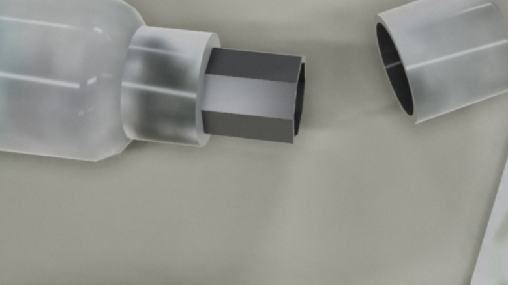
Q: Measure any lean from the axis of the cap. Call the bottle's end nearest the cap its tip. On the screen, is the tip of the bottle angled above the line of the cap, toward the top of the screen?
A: No
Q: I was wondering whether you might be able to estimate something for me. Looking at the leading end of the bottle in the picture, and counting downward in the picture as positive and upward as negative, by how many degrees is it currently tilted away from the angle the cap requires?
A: +25°
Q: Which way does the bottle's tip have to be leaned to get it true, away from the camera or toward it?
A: Away
